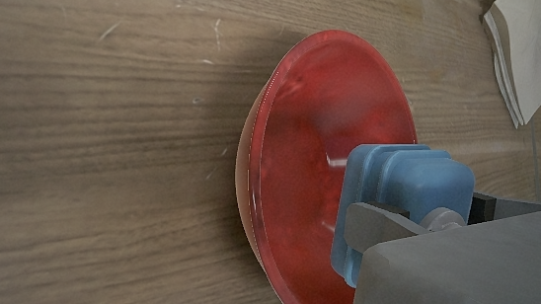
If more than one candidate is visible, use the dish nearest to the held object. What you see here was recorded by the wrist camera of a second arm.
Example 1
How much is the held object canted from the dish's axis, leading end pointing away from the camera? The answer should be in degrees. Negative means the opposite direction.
6.4
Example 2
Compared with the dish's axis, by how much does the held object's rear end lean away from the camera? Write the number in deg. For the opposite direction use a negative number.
-6.4
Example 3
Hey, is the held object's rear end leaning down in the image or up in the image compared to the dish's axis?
down
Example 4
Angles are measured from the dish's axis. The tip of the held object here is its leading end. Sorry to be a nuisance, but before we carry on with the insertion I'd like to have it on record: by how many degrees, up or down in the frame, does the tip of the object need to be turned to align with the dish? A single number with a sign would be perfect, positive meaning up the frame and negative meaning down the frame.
-16.3°
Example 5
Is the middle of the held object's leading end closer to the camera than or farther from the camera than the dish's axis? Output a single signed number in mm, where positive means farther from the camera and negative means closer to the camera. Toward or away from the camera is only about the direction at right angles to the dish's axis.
-29.0
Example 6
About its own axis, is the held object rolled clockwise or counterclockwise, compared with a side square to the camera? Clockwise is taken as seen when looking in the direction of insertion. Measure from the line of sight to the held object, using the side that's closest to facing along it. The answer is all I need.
counterclockwise
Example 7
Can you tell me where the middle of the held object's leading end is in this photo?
(366, 204)
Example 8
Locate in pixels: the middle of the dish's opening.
(354, 175)
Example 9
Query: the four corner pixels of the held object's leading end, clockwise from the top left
(347, 145), (404, 144), (383, 255), (325, 268)
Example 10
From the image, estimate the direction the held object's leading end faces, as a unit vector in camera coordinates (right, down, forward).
[-0.50, -0.17, 0.85]
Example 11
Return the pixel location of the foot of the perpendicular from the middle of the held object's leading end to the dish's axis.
(396, 178)
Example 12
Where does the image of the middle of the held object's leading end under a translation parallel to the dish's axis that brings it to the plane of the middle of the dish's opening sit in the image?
(323, 199)
